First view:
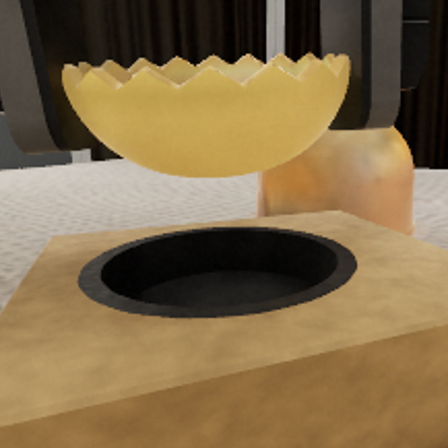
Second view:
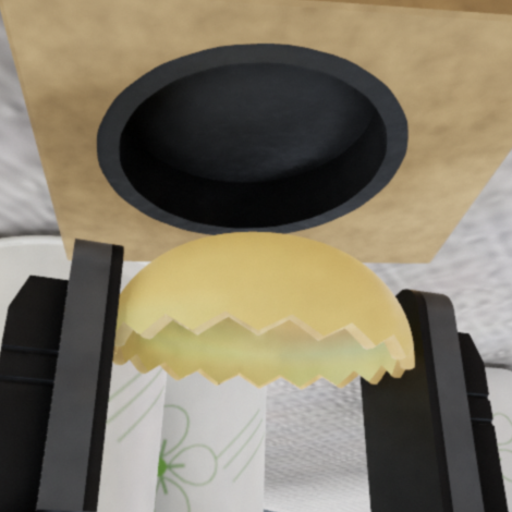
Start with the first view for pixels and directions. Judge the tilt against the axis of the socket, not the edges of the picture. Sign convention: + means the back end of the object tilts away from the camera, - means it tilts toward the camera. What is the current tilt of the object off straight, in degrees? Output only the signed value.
-11

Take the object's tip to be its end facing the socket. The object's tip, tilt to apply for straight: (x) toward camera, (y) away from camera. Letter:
x

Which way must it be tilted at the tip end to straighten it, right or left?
left

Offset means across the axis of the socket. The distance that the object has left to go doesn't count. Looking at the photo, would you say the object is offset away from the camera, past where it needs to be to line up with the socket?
Yes
